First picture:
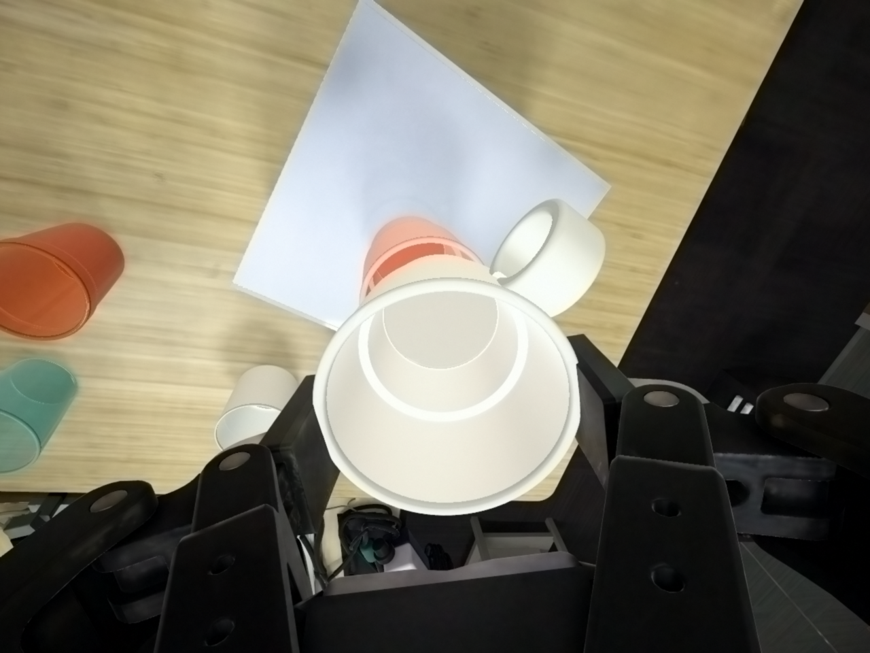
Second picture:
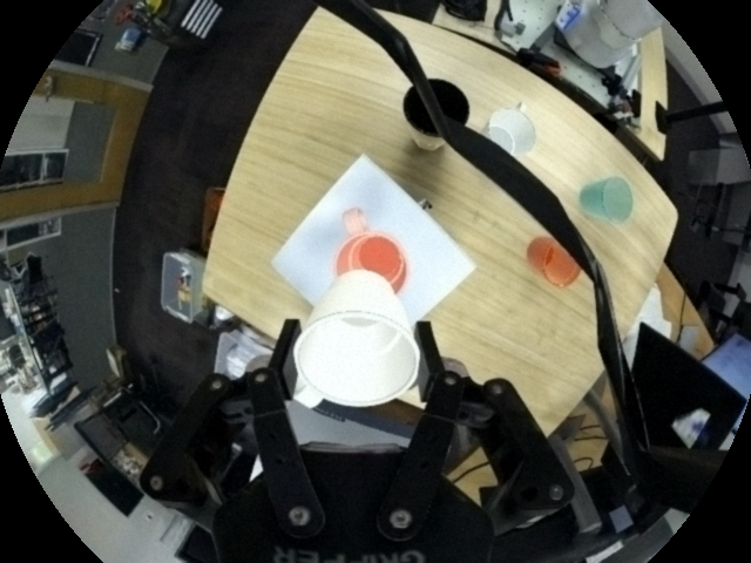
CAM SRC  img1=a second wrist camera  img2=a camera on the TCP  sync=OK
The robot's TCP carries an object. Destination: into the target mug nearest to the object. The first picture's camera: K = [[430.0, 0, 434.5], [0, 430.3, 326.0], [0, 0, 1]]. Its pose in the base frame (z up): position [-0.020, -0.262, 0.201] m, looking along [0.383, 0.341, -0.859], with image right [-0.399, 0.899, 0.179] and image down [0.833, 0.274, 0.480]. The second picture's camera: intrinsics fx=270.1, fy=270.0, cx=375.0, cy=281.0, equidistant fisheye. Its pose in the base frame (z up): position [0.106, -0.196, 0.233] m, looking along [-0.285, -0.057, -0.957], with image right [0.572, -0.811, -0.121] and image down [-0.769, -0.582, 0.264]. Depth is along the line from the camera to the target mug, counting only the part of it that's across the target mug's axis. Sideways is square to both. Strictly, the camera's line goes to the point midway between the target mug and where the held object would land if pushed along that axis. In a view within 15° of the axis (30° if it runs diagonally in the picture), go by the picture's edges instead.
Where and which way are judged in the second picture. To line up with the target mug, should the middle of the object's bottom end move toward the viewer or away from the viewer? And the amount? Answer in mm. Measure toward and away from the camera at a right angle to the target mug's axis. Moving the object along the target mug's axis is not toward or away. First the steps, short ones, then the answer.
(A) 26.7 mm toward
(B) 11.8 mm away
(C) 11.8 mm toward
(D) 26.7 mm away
The second picture: leading end at (361, 300), target mug at (370, 270)
The first picture: leading end at (440, 315), target mug at (427, 303)
Let g be the gap along the axis, d the offset away from the second picture's camera, and s the offset to the right in the second picture
s ≈ 5.0 mm
In the second picture it looks 20.9 mm out along the axis: 0.26 g + 0.96 d - 0.04 s = 20.9
In the first picture it looks 6.1 mm out along the axis: 0.46 g - 0.72 d - 0.52 s = 6.1
Solving: g = 37.4 mm, d = 11.8 mm
=> C

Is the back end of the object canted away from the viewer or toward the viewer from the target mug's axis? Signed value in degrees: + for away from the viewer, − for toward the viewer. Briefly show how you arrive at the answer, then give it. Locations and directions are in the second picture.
Leading end at (361, 300)
50 mm back along its center line: (357, 346)
If it were straight, that would be at (344, 332)
The difference has a component of 7.4 px away from the viewer
At about 1.65 px/mm, that's 7.4 / 1.65 = 4.5 mm
Its back end leans asin(4.5 / 50) = 5° that way, so its leading end points toward the viewer
=> 5

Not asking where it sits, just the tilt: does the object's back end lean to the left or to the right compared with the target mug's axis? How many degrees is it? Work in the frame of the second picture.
right, 11 degrees

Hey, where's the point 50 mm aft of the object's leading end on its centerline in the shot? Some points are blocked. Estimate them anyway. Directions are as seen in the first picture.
(445, 378)

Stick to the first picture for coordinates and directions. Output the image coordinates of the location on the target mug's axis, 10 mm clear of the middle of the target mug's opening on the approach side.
(431, 312)

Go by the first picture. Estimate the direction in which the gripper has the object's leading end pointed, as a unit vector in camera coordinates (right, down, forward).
[-0.02, -0.36, 0.93]

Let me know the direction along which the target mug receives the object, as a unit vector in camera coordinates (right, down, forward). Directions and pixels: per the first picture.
[-0.18, -0.48, 0.86]

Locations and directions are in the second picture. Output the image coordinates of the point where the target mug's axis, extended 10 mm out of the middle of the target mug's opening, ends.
(368, 273)

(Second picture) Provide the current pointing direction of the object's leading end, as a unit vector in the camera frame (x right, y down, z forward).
[-0.01, -0.43, 0.90]

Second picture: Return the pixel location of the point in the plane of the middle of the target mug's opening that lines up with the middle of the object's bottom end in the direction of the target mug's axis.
(368, 285)

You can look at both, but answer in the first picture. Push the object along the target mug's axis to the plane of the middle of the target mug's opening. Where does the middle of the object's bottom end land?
(424, 277)
